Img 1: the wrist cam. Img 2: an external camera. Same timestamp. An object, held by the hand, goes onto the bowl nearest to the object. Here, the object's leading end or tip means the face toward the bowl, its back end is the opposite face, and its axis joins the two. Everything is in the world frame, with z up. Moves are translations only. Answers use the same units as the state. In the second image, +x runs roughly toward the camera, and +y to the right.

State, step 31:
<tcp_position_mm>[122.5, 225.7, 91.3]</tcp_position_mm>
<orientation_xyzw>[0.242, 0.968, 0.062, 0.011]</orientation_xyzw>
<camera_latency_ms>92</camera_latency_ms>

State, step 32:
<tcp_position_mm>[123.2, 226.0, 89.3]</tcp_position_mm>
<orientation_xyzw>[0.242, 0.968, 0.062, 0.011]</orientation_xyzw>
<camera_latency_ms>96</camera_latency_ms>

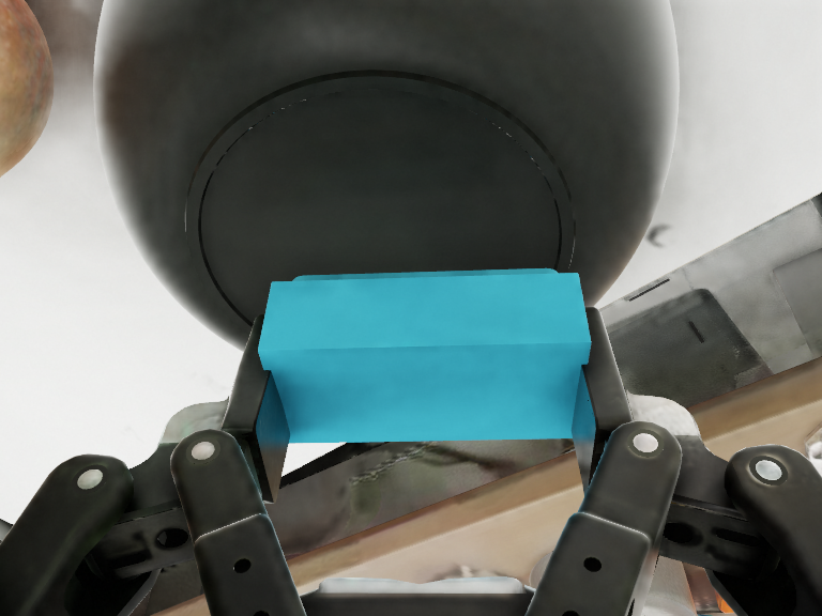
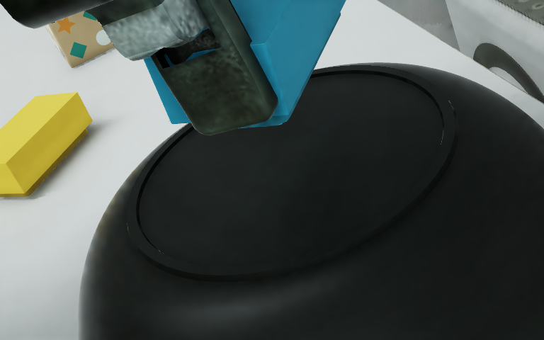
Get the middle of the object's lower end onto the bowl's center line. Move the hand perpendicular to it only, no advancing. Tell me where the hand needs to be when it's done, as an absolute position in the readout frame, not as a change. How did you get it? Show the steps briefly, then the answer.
Now at [123.2, 226.0, 89.3]
Move by [9.9, -5.6, 0.0]
x: 123.2 + 9.9 = 133.1
y: 226.0 - 5.6 = 220.4
z: 89.3 + 0.0 = 89.3
Answer: [133.1, 220.4, 89.3]
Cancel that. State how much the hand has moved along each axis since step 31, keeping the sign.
[0.7, 0.3, -2.0]
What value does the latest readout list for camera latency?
96 ms
